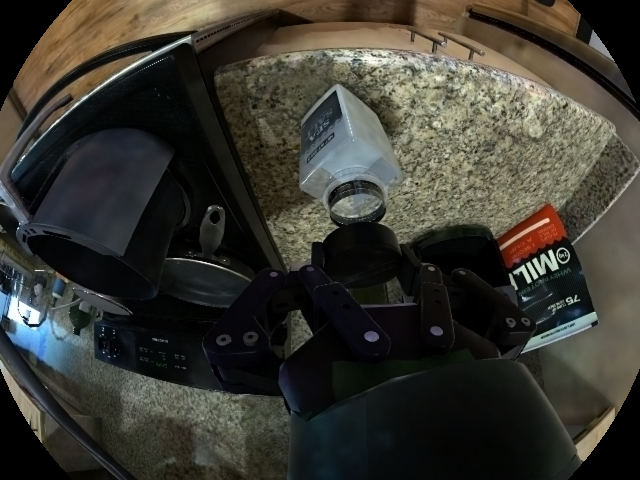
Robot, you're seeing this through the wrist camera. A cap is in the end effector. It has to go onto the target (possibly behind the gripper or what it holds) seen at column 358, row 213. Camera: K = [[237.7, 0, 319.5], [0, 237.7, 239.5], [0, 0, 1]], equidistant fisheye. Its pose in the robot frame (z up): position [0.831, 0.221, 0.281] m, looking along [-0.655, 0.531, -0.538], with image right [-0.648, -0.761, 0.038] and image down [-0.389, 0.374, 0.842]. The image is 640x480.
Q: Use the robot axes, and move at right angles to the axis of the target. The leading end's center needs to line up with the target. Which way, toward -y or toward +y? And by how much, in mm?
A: +y, 0.4 mm
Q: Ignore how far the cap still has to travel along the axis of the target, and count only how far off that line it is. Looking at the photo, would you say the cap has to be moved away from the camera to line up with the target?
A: Yes
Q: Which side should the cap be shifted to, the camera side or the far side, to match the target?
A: The far side, 6.1 mm.
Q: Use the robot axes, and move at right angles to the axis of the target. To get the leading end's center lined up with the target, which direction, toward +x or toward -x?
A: -x
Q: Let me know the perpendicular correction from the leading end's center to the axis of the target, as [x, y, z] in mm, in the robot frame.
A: [-6.7, 0.4, 0.0]
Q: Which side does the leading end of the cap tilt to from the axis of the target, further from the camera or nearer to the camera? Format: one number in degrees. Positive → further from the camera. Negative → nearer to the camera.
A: 6.8
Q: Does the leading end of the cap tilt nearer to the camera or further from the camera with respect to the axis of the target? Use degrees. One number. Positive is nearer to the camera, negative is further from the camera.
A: -6.8
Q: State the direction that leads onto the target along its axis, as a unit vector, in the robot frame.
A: [0.00, 0.00, -1.00]
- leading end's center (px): (359, 248)
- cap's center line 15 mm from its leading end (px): (362, 265)
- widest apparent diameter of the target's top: 60 px
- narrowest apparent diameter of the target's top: 37 px
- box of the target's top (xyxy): [327, 192, 387, 230]
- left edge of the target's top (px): (328, 218)
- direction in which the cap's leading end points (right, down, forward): [-0.01, -0.78, 0.63]
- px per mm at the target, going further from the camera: 0.8
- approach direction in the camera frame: [-0.04, -0.84, 0.54]
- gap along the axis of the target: 35.2 mm
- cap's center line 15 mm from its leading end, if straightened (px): (362, 267)
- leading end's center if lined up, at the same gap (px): (364, 251)
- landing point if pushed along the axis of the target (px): (354, 209)
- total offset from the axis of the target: 6.7 mm
